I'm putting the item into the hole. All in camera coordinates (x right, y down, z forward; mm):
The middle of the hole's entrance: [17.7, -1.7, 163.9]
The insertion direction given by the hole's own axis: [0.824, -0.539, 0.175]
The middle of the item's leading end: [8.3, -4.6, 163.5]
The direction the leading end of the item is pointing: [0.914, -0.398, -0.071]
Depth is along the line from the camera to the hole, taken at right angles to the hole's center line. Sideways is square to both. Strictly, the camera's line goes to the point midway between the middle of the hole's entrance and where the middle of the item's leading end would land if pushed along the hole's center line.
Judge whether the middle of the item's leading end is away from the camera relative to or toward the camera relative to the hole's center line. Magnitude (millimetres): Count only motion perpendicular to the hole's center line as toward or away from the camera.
Away, 0.5 mm
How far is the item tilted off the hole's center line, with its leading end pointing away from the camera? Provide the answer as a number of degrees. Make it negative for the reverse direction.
-14
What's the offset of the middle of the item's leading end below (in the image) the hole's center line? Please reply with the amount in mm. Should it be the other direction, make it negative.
-7.5
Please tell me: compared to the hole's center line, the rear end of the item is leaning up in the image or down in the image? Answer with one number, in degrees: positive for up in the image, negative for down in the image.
10
